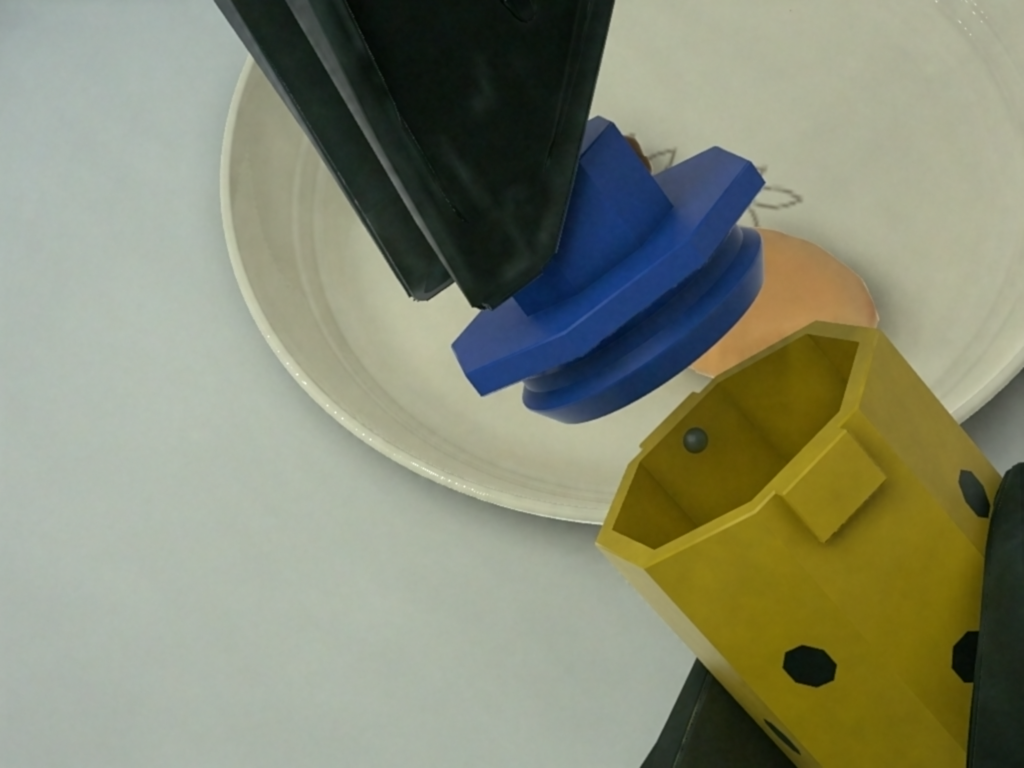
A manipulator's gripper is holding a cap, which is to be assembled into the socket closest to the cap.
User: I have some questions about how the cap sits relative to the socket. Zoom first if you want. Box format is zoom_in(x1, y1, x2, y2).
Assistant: zoom_in(484, 90, 1024, 630)
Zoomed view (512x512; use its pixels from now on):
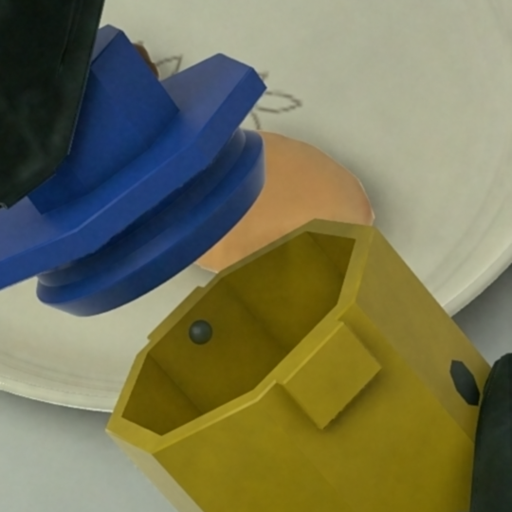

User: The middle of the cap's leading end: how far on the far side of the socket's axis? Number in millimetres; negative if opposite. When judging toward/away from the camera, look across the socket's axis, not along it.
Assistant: -0.7

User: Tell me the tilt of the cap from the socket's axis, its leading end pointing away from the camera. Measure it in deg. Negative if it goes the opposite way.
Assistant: -1.3

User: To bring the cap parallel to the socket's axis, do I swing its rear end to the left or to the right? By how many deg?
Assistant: 4.4° left
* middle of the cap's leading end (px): (165, 239)
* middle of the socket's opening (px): (235, 330)
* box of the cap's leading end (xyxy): [62, 161, 270, 321]
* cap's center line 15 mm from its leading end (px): (104, 157)
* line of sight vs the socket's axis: 69.1°
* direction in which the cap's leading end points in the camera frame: [0.59, 0.77, 0.25]
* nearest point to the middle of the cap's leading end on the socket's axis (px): (159, 242)
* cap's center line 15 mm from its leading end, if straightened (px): (98, 162)
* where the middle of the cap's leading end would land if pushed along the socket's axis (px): (241, 327)
